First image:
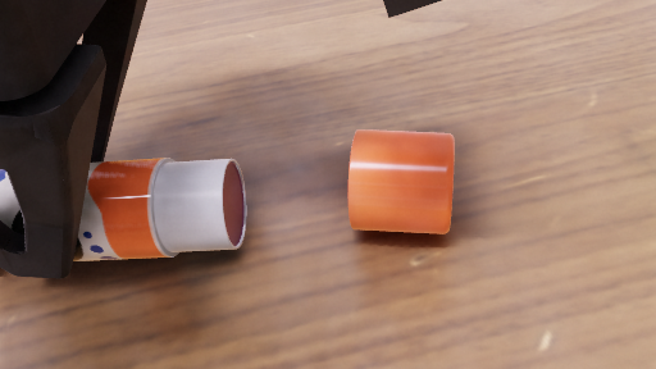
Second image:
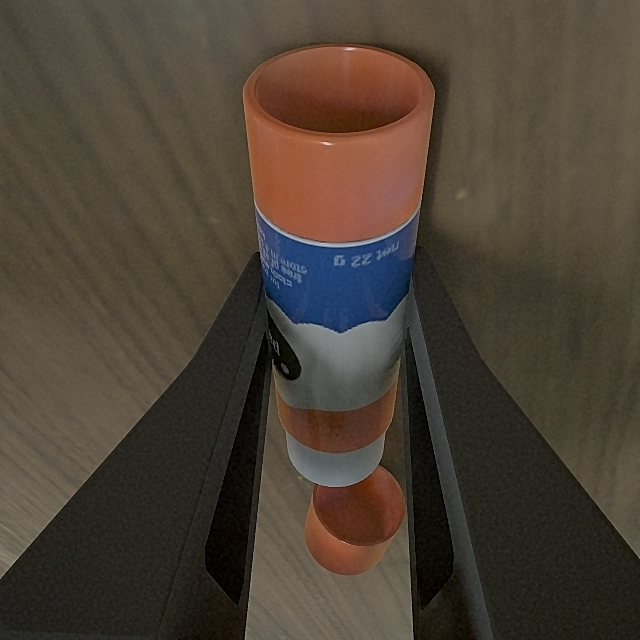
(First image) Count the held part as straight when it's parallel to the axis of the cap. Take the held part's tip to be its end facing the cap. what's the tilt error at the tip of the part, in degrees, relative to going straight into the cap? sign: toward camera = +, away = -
-6°
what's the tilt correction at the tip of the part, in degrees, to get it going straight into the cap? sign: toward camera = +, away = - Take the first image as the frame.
+6°
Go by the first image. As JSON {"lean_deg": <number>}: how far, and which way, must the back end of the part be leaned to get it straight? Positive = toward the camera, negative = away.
{"lean_deg": -6}
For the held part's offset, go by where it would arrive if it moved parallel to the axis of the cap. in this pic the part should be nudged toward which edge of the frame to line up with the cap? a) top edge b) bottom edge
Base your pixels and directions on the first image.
a
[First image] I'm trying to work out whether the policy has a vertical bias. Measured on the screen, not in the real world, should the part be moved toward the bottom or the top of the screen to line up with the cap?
Top
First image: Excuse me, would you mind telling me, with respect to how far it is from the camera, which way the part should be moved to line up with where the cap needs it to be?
Farther from the camera
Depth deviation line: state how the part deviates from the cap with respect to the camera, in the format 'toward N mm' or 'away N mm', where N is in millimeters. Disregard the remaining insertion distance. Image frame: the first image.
toward 8 mm
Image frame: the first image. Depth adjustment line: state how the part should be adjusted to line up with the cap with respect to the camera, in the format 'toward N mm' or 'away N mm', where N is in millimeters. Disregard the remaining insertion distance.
away 8 mm
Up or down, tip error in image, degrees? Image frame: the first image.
Up 6°
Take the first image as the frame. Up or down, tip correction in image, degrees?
Down 6°
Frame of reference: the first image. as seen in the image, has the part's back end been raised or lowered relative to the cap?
it's been lowered.
